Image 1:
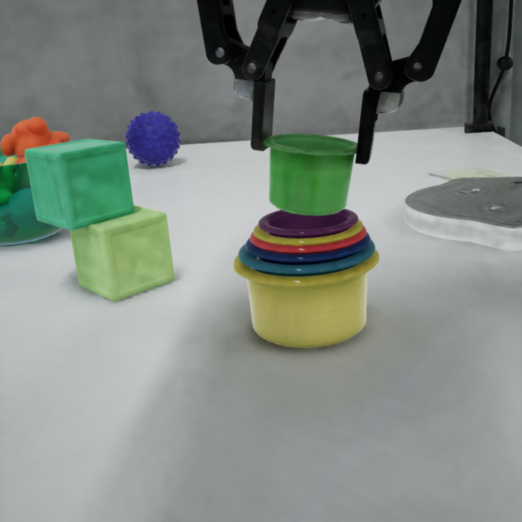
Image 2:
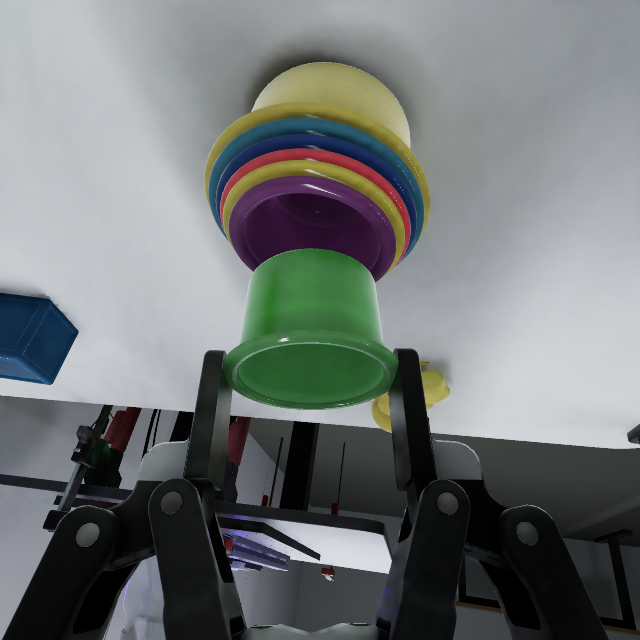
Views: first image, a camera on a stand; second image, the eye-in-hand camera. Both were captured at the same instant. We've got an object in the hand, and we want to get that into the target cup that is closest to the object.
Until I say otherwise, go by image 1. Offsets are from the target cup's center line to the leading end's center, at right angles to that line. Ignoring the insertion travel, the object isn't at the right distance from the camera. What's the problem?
It's too close to the camera.
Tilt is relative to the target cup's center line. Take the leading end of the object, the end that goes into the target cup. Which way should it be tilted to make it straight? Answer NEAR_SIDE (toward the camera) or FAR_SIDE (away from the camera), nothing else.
NEAR_SIDE
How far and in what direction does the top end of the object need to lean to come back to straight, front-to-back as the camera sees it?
1.6° away from the camera
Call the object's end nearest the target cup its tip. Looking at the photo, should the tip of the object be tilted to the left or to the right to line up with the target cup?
To the right.
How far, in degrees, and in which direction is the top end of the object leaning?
8.0° to the right
